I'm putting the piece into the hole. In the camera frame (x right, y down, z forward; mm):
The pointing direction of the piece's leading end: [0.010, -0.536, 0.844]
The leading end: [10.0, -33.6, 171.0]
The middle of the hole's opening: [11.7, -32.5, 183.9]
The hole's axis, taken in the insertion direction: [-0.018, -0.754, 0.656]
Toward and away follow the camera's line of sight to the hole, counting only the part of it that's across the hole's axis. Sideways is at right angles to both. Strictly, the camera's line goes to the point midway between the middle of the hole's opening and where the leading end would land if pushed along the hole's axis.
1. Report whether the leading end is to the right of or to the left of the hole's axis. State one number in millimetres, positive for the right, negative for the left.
-0.6
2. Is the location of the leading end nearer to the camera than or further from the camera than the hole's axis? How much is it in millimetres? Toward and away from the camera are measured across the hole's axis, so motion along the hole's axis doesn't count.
nearer, 10.6 mm
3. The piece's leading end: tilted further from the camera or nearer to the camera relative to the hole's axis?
further
